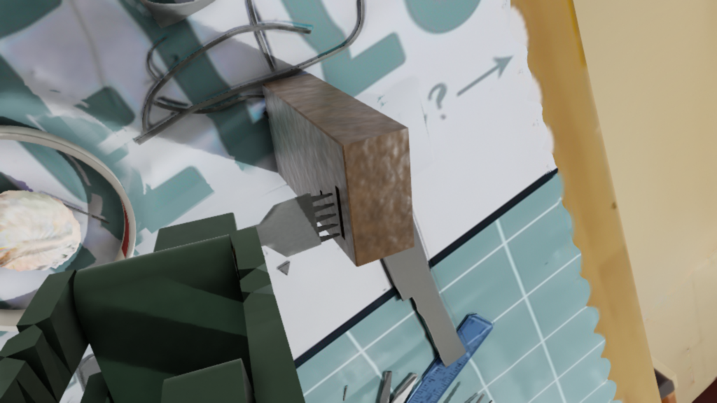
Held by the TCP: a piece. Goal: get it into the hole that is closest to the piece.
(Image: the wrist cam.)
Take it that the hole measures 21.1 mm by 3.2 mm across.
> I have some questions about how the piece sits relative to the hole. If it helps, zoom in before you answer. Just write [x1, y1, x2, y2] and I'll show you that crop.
[240, 130, 390, 280]
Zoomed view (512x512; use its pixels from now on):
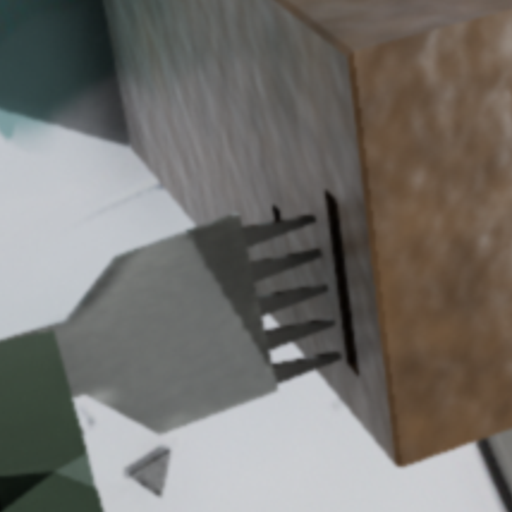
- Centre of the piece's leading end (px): (329, 285)
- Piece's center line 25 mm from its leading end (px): (99, 355)

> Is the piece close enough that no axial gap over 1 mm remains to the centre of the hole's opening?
Yes
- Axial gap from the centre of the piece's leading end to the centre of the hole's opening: 0.5 mm
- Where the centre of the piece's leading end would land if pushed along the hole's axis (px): (333, 284)
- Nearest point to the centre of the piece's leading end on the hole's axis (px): (338, 286)

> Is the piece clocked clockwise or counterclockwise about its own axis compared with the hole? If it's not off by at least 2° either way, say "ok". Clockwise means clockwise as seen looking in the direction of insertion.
Counterclockwise

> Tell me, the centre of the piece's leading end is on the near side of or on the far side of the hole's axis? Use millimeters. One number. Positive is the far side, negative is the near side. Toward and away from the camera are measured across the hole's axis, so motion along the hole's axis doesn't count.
3.1

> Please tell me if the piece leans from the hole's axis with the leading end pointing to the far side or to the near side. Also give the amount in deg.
Far side, 1°

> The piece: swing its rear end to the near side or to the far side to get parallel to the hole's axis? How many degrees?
Far side, 1°

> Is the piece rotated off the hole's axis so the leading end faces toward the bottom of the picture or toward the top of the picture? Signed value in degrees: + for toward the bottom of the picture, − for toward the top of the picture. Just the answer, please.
0

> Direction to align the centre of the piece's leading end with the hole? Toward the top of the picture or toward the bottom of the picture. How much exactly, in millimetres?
Down, 0.3 mm

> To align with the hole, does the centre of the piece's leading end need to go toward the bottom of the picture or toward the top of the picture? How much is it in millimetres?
Down, 0.3 mm
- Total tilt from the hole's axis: 1°
